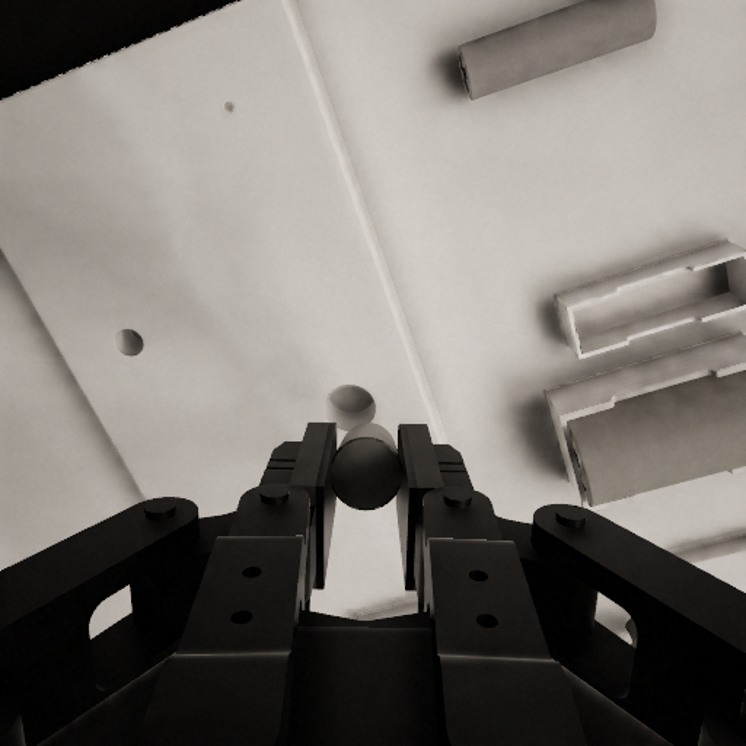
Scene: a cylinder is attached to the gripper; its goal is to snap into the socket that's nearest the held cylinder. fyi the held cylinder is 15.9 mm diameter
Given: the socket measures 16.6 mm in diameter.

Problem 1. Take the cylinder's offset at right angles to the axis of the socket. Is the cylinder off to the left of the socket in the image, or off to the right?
It's off to the right.
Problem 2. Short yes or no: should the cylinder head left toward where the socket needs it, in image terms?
Yes
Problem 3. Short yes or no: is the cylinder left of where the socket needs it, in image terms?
No
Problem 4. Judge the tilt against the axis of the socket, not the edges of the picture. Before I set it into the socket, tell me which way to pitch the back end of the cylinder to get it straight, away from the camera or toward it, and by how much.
Away from the camera by 24°
